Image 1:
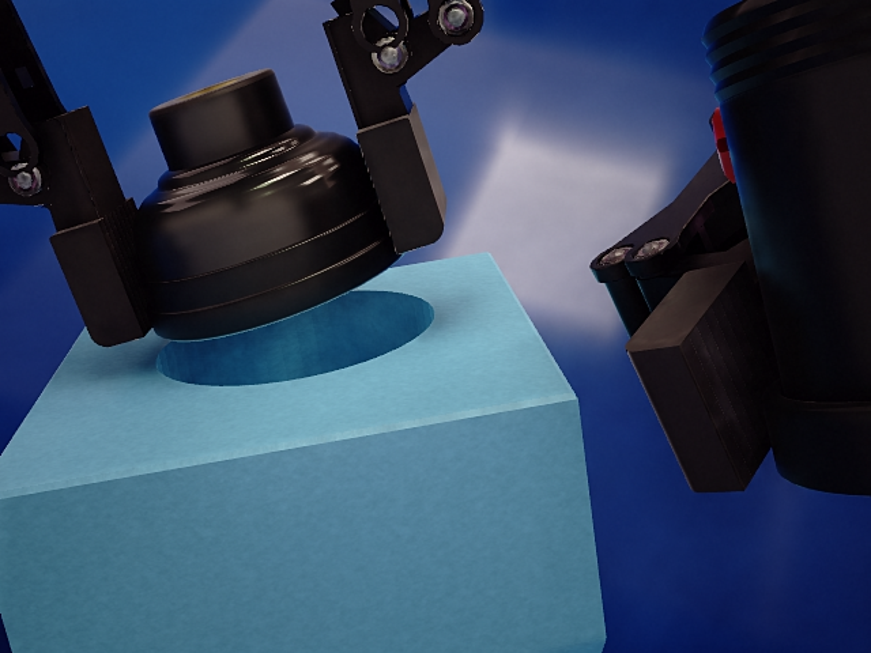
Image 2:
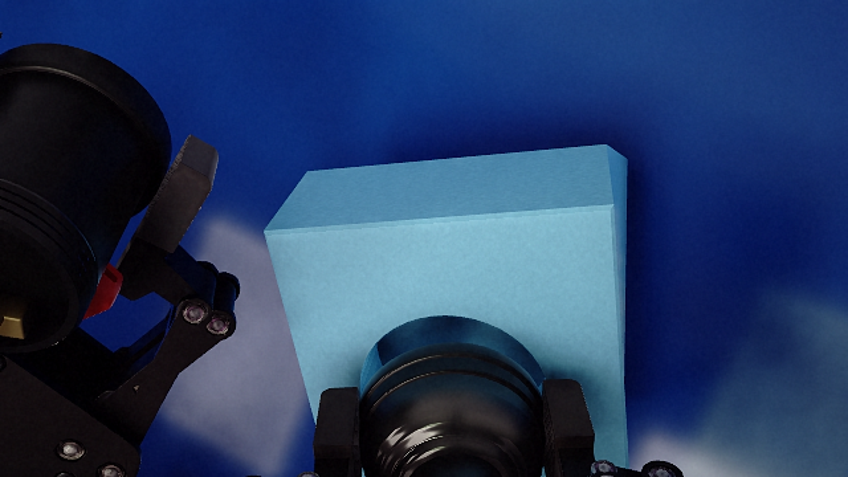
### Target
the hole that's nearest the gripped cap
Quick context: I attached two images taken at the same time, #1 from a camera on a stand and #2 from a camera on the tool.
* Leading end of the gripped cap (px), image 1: [285, 285]
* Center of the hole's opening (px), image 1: [296, 333]
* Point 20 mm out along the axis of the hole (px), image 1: [272, 207]
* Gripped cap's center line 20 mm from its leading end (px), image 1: [237, 162]
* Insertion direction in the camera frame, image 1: [0.15, 0.94, 0.30]
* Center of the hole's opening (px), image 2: [452, 396]
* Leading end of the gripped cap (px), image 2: [450, 419]
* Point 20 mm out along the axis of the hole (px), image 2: [441, 456]
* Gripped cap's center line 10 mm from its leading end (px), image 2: [452, 449]
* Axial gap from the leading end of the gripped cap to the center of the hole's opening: 8 mm
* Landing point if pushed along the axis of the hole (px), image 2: [454, 396]
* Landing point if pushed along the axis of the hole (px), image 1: [294, 333]
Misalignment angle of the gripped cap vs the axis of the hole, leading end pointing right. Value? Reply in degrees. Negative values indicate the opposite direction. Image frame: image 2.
-10
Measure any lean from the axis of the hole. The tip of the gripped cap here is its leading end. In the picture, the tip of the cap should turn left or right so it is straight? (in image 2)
right
